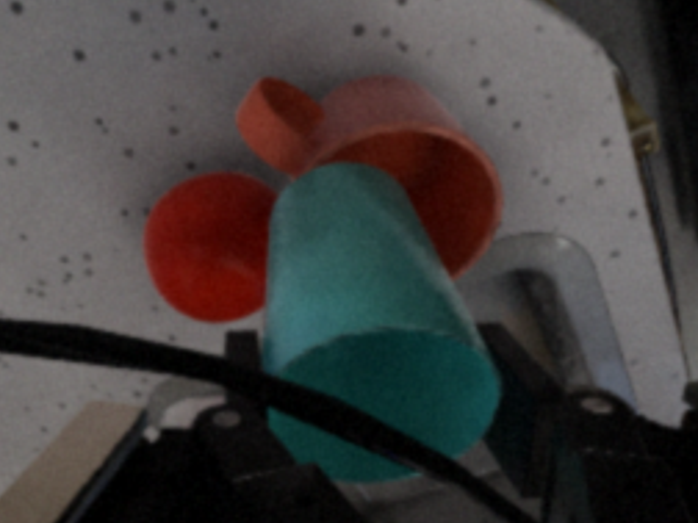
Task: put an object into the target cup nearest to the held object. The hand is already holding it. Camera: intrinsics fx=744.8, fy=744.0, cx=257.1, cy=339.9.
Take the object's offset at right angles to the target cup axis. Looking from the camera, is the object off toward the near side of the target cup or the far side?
Near side
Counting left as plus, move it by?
-13.4 mm
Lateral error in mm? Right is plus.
-13.4 mm
